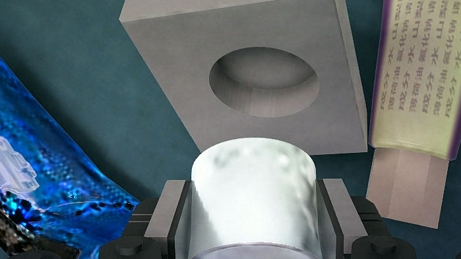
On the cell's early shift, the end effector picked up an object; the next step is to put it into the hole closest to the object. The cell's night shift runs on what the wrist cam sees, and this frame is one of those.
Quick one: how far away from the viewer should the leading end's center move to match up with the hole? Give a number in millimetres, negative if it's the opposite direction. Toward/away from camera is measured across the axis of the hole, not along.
6

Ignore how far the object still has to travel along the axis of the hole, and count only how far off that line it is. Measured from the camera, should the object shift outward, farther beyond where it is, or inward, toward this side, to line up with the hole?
Outward

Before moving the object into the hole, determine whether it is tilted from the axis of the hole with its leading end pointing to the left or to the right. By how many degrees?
left, 6 degrees

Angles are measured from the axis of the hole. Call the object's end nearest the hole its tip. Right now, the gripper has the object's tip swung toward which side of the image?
Left

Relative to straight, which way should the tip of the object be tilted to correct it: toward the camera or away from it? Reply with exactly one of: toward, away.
toward

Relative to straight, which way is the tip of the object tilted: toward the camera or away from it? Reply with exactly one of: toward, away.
away
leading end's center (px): [253, 172]
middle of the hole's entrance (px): [263, 84]
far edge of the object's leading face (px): [250, 202]
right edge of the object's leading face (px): [314, 173]
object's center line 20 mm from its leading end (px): [254, 237]
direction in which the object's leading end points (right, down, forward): [0.02, -0.79, 0.61]
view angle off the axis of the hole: 51 degrees
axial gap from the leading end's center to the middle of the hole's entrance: 36 mm
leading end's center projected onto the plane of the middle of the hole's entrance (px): [265, 72]
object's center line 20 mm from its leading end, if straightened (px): [245, 238]
